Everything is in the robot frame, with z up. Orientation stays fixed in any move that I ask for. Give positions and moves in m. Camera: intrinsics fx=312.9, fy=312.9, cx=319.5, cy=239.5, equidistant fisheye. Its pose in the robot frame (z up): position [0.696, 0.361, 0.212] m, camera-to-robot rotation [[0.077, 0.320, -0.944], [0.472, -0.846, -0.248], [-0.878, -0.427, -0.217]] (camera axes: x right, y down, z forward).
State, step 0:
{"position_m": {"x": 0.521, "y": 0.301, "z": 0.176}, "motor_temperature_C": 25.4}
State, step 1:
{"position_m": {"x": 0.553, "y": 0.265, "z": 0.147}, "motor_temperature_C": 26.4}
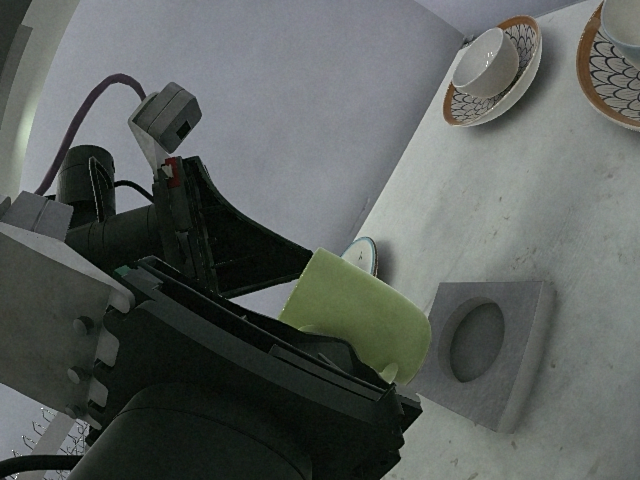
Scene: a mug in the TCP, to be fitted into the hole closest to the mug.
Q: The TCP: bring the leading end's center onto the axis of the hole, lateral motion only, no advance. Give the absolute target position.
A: {"x": 0.549, "y": 0.296, "z": 0.147}

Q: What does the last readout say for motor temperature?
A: 26.4 C

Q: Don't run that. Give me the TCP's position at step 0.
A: {"x": 0.521, "y": 0.301, "z": 0.176}

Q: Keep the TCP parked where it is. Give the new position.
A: {"x": 0.553, "y": 0.265, "z": 0.147}
